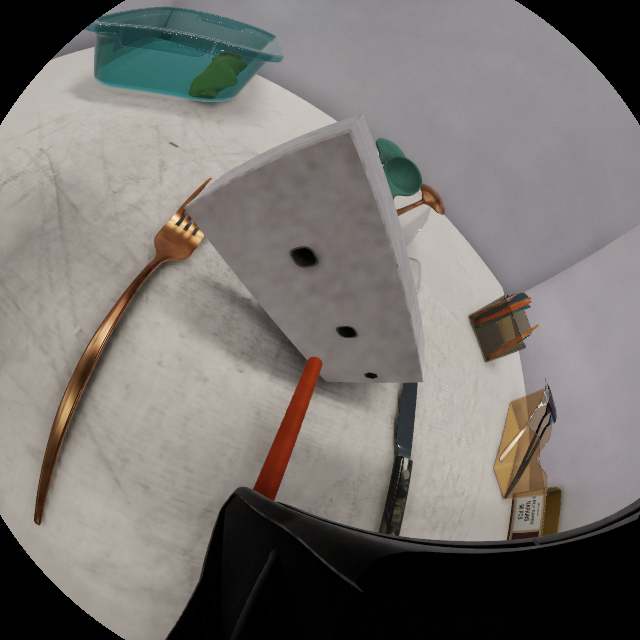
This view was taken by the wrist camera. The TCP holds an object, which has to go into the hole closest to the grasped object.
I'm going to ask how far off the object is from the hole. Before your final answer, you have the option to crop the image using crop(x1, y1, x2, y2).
crop(150, 230, 390, 470)
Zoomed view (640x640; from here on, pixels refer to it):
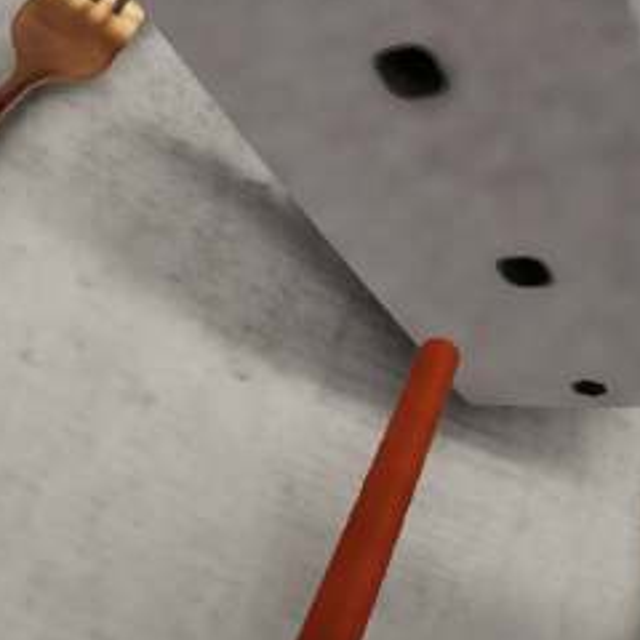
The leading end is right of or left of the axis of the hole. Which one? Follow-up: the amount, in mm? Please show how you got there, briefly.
Leading end at [443, 345], hole at [524, 272]
Gap along the axis ≈ 20.7 mm
Pushed straight in, it lands at [477, 223]
Its miss has a component of 57.5 px left
Scale that way ≈ 6.53 px/mm
Offset = 57.5 / 6.53 = 8.8 mm
Final answer: Left, 8.8 mm
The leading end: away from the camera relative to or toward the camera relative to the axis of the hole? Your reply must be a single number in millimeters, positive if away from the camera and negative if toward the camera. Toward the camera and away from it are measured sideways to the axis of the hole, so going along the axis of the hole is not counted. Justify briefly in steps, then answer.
Leading end at [443, 345], hole at [524, 272]
Gap along the axis ≈ 20.7 mm
Pushed straight in, it lands at [477, 223]
Its miss has a component of 36.7 px toward the camera
Scale that way ≈ 3.78 px/mm
Offset = 36.7 / 3.78 = 9.7 mm
Final answer: -9.7
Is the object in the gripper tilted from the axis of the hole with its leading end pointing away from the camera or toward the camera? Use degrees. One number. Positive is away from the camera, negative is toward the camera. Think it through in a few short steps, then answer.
If it were straight, the object would be seen about 64° from end-on
It's seen about 60° from end-on
Its rear end leans 64 - 60 = 4° toward the camera, so its leading end points away from the camera
Final answer: 4
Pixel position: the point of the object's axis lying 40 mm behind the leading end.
[330, 637]
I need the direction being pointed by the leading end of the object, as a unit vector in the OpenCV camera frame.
[0.30, -0.73, 0.62]
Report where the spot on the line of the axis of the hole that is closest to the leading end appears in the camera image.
[499, 389]
